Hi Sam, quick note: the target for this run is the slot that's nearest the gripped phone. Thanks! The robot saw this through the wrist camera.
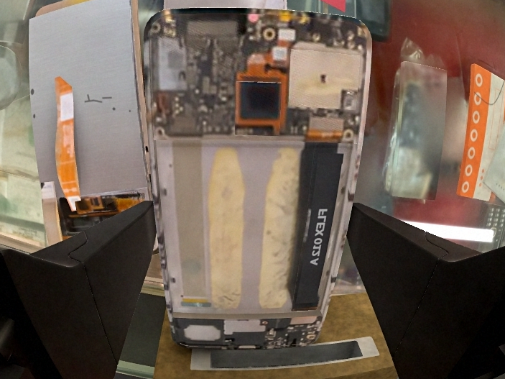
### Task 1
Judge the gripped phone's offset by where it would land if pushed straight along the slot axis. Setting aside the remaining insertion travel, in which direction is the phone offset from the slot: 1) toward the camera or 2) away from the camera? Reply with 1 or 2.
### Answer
2
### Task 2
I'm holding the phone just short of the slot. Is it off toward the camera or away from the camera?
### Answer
It's off away from the camera.
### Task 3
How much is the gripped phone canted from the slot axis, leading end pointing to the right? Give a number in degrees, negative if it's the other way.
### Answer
0
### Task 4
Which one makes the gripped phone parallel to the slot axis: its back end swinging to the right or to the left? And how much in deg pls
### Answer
0°
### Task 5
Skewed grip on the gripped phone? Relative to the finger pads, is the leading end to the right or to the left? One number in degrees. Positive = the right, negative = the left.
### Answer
1
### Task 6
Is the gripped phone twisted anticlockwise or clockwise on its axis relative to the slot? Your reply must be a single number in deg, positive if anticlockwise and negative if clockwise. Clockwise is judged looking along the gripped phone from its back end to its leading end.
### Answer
-1
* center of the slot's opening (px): x=288, y=356
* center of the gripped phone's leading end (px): x=245, y=344
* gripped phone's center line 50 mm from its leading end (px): x=250, y=265
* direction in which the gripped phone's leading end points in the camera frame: [-0.02, 0.94, 0.34]
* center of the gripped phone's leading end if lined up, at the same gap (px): x=289, y=353
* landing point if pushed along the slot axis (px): x=245, y=347
